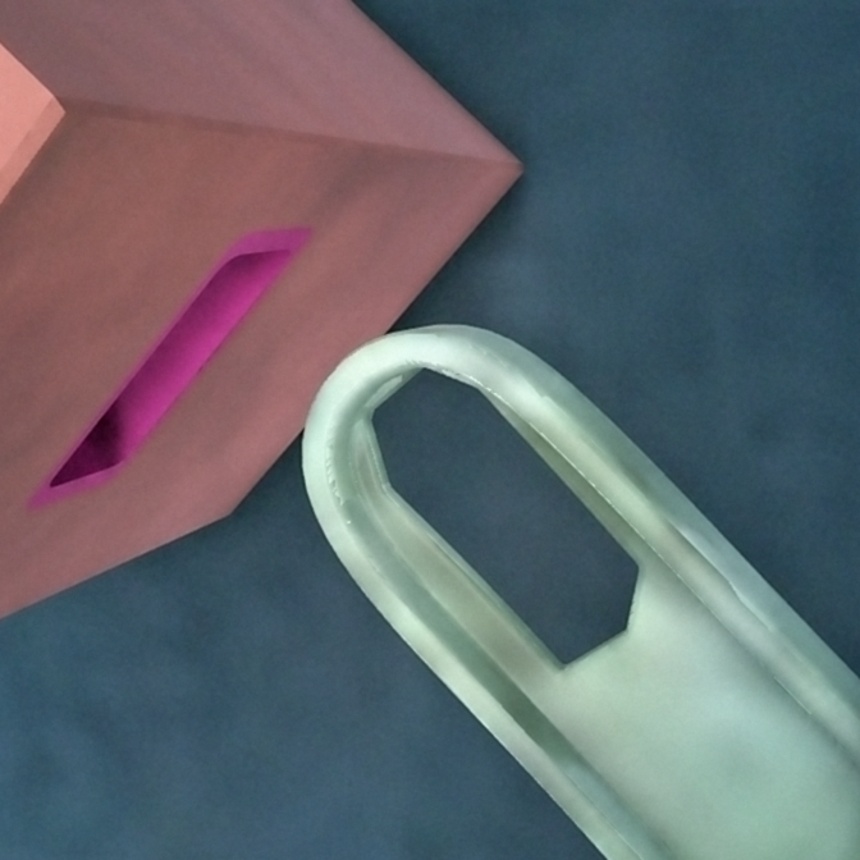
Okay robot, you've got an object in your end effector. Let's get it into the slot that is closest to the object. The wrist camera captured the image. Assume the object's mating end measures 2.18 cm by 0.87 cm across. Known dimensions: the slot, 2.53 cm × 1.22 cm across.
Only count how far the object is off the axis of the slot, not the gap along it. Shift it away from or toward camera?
Away
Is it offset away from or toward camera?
Toward
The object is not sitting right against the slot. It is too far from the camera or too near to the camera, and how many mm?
Too near to the camera, by 6 mm.
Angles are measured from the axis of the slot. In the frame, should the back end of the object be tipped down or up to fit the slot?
up
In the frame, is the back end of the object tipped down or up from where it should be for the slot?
down
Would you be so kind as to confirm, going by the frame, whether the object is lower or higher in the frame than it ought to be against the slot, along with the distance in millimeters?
Higher, 10 mm
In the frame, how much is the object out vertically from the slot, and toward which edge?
10 mm, toward the top edge
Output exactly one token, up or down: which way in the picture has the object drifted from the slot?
up
